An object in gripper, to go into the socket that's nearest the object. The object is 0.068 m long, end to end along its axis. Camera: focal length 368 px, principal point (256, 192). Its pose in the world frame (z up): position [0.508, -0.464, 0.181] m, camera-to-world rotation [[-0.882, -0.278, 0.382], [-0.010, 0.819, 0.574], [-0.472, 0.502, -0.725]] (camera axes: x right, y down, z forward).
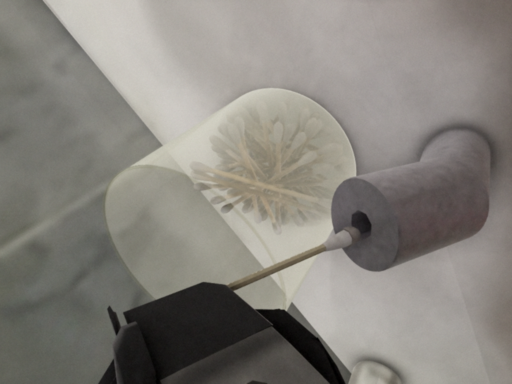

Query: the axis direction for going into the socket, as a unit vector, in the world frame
[-0.57, 0.07, -0.82]
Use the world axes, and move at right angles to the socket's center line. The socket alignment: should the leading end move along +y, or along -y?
-y
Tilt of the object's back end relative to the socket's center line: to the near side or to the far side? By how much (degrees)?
1 deg to the near side
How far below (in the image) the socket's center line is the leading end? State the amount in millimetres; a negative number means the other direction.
1.9
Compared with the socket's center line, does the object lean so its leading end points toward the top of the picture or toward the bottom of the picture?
Up
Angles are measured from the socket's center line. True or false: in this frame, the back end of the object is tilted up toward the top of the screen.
False
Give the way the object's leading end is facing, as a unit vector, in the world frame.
[-0.51, 0.04, -0.86]
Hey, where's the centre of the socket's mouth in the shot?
(361, 224)
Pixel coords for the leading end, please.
(358, 232)
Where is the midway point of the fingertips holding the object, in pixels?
(165, 306)
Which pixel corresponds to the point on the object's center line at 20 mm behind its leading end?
(303, 256)
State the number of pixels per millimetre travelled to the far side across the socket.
2.2
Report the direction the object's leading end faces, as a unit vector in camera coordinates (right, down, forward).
[0.85, -0.26, 0.45]
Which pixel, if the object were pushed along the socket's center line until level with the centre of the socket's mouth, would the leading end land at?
(360, 232)
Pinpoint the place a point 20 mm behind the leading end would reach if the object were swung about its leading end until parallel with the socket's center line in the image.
(300, 250)
